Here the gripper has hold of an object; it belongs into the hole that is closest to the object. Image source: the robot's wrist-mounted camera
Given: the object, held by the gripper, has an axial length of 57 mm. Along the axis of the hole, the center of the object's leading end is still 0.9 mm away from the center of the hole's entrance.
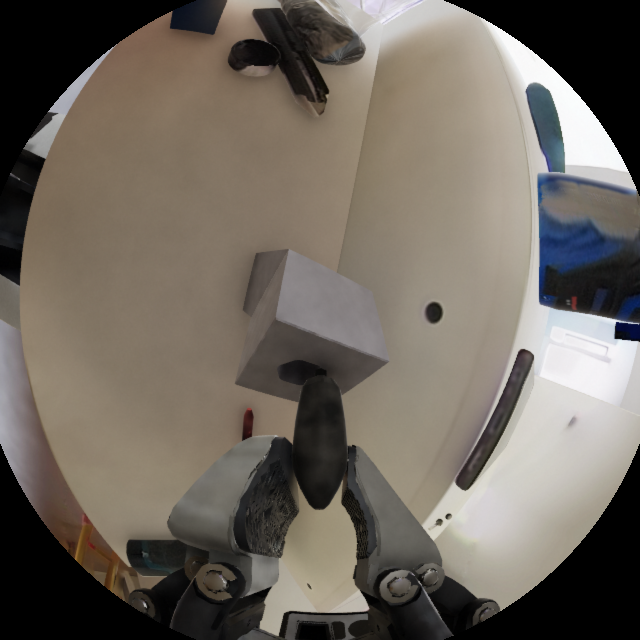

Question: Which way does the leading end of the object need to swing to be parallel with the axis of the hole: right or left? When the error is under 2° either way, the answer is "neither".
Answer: neither
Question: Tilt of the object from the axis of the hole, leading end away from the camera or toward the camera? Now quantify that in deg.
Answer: Away, 10°
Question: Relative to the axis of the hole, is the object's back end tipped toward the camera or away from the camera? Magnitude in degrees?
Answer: Toward, 10°
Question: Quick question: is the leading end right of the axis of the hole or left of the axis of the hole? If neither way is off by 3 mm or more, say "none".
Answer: Right
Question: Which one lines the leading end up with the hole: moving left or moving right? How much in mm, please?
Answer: Left, 9.2 mm
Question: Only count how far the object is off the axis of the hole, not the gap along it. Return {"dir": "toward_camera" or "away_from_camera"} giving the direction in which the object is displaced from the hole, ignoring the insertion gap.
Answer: {"dir": "toward_camera"}
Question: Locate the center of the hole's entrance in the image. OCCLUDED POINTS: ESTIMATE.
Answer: x=299, y=373
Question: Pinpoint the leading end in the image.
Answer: x=320, y=372
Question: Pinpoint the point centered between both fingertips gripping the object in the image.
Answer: x=319, y=442
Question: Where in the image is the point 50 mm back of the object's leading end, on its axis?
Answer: x=319, y=488
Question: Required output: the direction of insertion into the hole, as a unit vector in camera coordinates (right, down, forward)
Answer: [-0.01, -0.71, 0.70]
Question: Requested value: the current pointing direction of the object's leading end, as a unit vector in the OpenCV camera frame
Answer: [0.01, -0.57, 0.82]
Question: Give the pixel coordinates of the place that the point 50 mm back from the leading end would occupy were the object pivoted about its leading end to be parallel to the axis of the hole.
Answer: x=322, y=492
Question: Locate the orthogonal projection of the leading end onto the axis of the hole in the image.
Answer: x=299, y=375
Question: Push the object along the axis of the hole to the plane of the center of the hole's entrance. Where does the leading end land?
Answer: x=320, y=370
